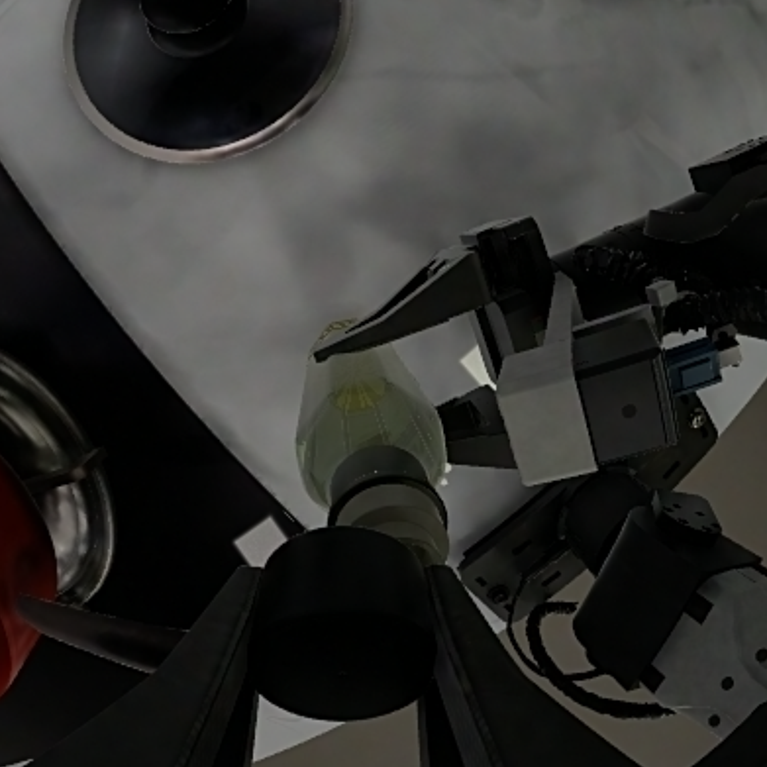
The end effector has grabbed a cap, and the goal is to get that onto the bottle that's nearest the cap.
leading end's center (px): x=342, y=586
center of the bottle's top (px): x=398, y=576
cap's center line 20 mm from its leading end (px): x=342, y=665
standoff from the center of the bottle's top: 8 mm
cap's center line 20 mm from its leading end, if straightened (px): x=344, y=656
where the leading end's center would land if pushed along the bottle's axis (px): x=342, y=564
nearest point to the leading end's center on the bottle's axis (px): x=402, y=598
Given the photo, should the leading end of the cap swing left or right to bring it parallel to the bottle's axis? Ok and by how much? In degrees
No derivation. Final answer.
left, 1 deg
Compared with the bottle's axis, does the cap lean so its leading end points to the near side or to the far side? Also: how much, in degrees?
near side, 7 deg
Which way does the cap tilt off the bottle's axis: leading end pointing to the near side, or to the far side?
near side
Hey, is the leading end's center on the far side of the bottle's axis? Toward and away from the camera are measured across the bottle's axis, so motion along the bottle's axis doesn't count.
no
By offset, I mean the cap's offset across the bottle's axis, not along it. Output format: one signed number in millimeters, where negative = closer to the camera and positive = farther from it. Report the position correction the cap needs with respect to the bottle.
5
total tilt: 7 deg
